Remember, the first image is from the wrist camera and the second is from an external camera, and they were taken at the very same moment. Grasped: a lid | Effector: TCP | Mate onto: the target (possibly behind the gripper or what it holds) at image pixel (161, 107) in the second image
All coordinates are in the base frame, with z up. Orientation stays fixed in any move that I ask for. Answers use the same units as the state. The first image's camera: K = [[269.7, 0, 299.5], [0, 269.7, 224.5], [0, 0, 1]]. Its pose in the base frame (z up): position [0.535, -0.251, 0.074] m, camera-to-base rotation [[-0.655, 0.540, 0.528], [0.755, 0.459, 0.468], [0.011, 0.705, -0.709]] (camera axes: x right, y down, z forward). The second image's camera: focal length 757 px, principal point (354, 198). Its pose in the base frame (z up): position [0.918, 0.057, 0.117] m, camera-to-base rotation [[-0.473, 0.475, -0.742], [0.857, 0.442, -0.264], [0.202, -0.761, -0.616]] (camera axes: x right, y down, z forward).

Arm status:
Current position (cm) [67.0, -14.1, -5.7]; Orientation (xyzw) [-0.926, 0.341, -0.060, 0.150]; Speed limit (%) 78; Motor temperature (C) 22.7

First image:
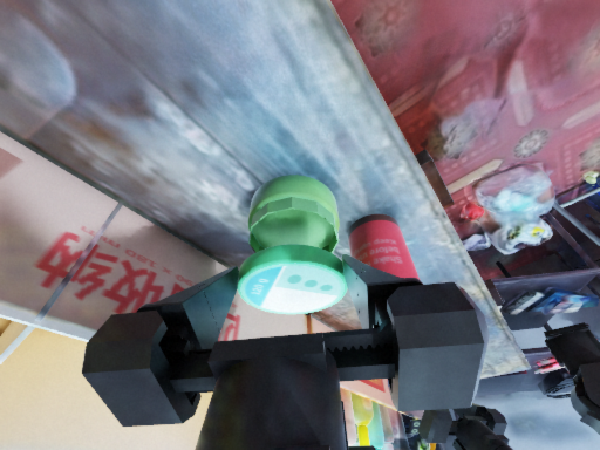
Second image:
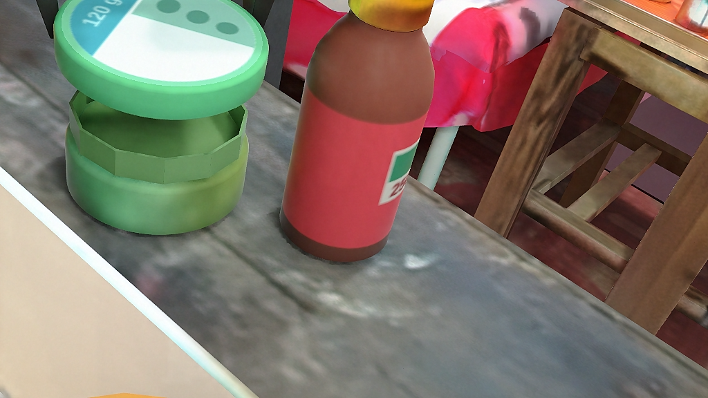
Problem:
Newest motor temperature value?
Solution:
22.7 C

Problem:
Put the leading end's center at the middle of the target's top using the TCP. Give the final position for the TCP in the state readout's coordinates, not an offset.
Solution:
[66.3, -14.6, -8.7]
